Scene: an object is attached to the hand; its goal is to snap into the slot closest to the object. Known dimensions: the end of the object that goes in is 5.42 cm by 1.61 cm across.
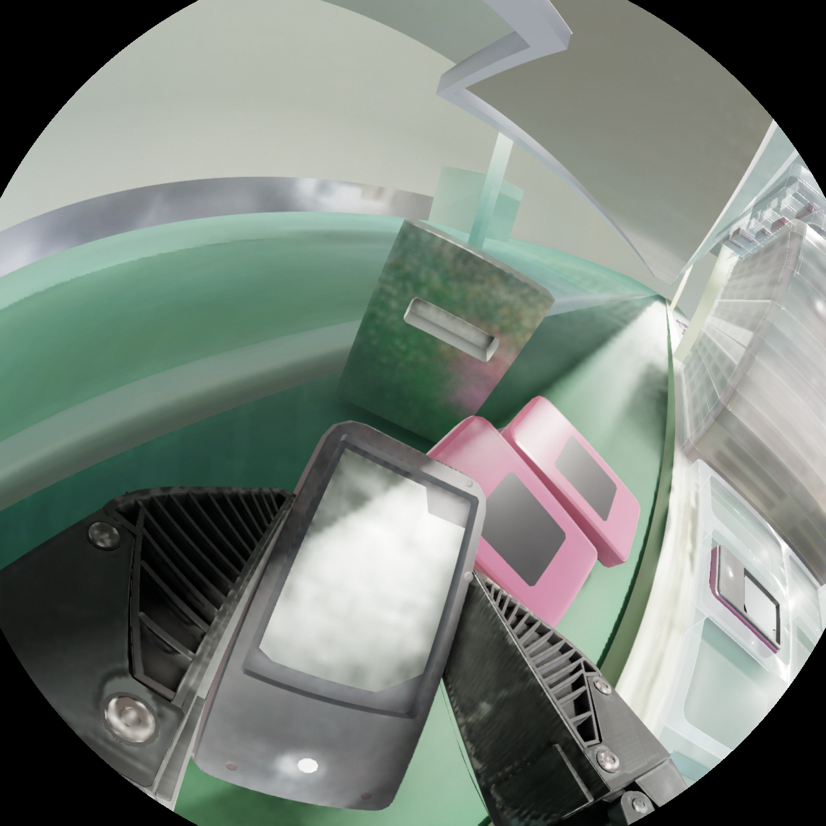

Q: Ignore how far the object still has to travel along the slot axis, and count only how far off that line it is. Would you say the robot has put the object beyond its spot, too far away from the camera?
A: Yes

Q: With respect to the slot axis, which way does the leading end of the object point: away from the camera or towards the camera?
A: towards

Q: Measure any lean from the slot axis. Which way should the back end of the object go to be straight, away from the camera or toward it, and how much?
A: Toward the camera, 17 degrees.

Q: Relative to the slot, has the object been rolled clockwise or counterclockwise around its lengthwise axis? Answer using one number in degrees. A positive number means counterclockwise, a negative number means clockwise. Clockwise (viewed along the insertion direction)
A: -5

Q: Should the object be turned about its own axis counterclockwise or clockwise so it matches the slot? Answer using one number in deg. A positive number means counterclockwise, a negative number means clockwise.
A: 5

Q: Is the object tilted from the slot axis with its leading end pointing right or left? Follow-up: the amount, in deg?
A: 3° right

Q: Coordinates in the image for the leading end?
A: [411, 456]

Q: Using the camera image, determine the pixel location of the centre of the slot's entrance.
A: [451, 329]

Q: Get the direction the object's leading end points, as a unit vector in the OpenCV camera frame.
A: [0.29, -0.77, 0.57]

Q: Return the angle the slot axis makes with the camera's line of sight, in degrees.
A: 22

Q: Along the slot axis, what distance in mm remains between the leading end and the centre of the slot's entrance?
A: 99.2 mm

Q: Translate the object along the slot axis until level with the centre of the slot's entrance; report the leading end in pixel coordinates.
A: [446, 334]

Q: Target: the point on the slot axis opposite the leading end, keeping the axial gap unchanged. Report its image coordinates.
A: [421, 451]
